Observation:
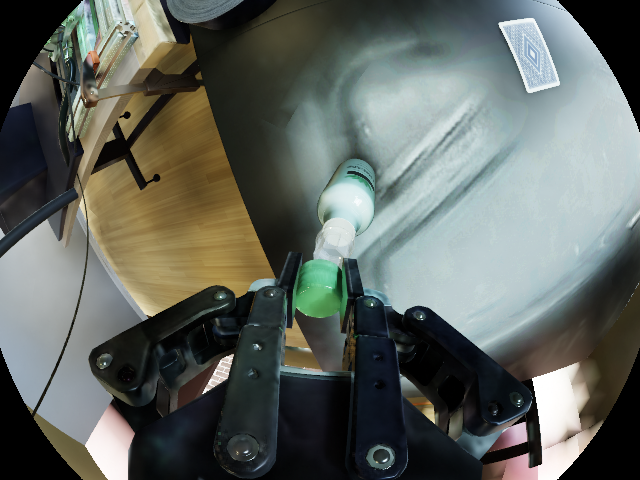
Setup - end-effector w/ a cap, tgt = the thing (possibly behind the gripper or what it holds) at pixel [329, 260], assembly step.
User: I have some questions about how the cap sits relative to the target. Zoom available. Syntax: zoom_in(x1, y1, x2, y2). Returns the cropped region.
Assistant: zoom_in(280, 220, 380, 320)
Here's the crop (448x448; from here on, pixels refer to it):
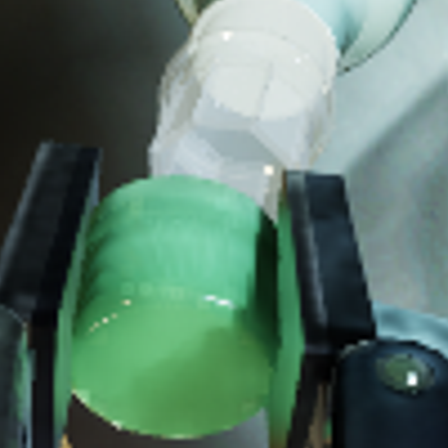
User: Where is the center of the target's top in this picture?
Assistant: (223, 181)
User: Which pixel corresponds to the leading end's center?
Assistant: (179, 254)
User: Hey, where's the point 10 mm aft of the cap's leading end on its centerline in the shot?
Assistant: (176, 312)
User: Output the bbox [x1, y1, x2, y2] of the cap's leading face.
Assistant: [77, 173, 282, 324]
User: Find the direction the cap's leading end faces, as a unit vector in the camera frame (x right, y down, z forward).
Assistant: [0.04, -0.55, 0.84]
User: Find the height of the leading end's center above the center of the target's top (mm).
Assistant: 11.9
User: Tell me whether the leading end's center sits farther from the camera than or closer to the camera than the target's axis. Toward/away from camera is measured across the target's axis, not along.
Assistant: farther
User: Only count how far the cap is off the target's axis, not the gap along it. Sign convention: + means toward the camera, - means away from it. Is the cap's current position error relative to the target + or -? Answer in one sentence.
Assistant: The error is -.
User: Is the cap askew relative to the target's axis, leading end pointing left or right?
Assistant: left
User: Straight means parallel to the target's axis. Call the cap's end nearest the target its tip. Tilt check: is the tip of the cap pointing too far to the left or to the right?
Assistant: left
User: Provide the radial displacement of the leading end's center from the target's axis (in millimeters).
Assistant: 4.1
